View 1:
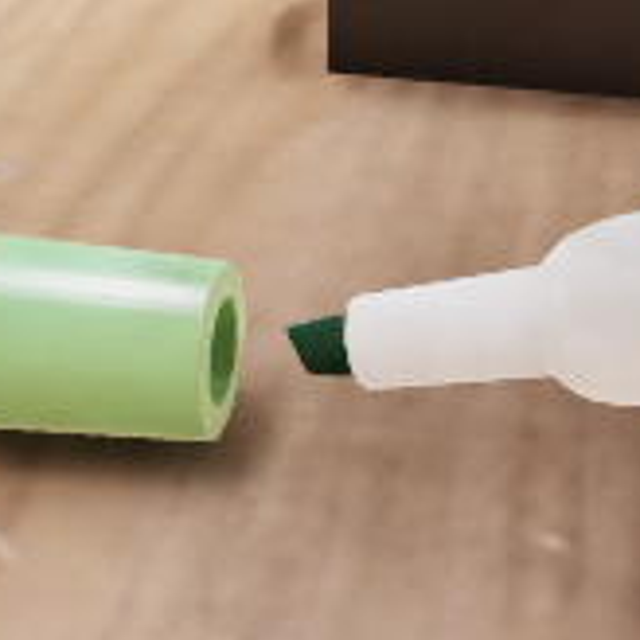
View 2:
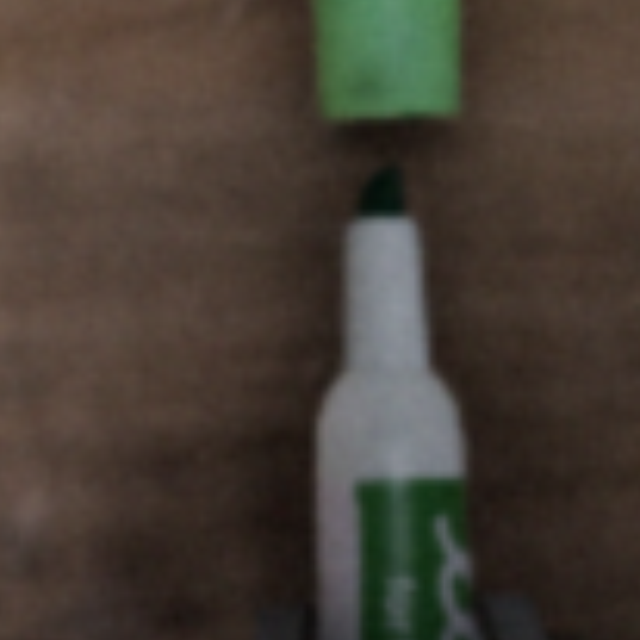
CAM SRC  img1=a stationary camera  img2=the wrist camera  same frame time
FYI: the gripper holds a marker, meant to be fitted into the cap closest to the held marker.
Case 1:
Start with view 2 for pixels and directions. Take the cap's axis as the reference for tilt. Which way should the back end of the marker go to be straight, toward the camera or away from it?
Away from the camera, by 14°.
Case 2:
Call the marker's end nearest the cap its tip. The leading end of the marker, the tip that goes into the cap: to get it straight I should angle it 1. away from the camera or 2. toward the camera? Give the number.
2
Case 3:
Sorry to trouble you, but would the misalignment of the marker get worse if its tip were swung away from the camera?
Yes
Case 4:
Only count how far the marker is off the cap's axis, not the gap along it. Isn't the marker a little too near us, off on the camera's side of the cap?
Yes
